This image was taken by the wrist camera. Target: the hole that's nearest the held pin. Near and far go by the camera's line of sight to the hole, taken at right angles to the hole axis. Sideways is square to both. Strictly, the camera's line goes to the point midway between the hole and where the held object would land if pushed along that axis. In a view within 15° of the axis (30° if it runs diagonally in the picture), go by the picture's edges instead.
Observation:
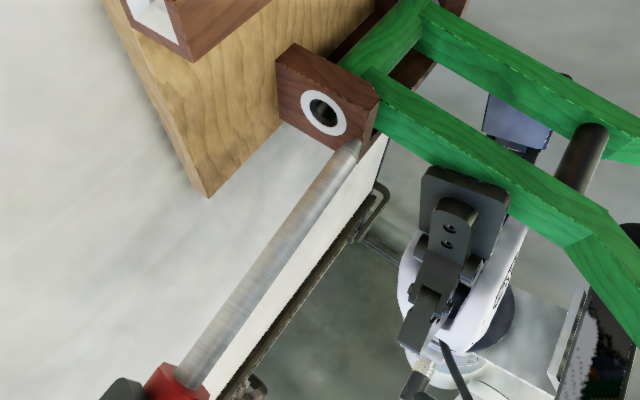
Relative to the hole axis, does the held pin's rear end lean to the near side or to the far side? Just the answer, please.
Far side
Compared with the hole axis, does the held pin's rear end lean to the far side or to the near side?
Far side
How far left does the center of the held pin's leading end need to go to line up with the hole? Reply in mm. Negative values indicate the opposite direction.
16.2
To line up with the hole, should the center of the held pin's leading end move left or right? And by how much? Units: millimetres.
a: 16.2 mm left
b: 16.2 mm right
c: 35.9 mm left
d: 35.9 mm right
a
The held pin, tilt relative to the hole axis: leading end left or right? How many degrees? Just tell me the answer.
Left, 4 degrees
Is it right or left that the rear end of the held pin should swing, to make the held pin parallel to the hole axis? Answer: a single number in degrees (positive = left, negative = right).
4
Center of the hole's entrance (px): (323, 113)
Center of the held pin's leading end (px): (358, 140)
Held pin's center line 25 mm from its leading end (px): (319, 194)
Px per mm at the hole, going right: 2.7
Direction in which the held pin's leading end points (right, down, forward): [0.56, -0.79, 0.24]
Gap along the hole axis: 2.9 mm
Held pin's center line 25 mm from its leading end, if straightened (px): (317, 188)
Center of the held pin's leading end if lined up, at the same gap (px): (318, 118)
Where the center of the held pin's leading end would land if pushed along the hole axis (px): (362, 135)
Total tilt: 10 degrees
